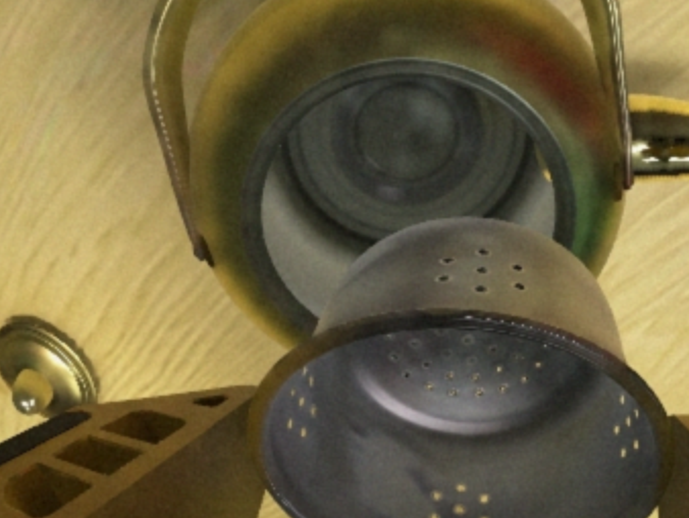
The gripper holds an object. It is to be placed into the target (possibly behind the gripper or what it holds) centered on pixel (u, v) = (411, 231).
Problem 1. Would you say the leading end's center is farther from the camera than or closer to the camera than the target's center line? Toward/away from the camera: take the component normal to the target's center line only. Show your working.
Leading end at (470, 338), target at (411, 231)
Gap along the axis ≈ 14.1 mm
Pushed straight in, it lands at (463, 304)
Its miss has a component of 79.1 px farther from the camera
Scale that way ≈ 3.57 px/mm
Offset = 79.1 / 3.57 = 22.2 mm
=> Farther
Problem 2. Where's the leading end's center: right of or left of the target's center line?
Right
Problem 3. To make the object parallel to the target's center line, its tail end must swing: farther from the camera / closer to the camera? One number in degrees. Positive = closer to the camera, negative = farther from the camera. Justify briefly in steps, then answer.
If it were straight, the object would be seen about 38° from end-on
It's seen about 38° from end-on
Its tail end leans 38 - 38 = 0°
=> 0
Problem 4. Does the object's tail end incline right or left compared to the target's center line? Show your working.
Leading end at (470, 338)
30 mm back along its center line: (462, 436)
If it were straight, that would be at (488, 435)
The difference has a component of 25.3 px left
At about 5.37 px/mm, that's 25.3 / 5.37 = 4.7 mm
Its tail end leans asin(4.7 / 30) = 9° that way, so its leading end points right
=> Left
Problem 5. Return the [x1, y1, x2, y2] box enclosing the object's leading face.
[341, 218, 600, 427]
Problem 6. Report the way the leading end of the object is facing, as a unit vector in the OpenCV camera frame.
[0.08, -0.49, 0.87]
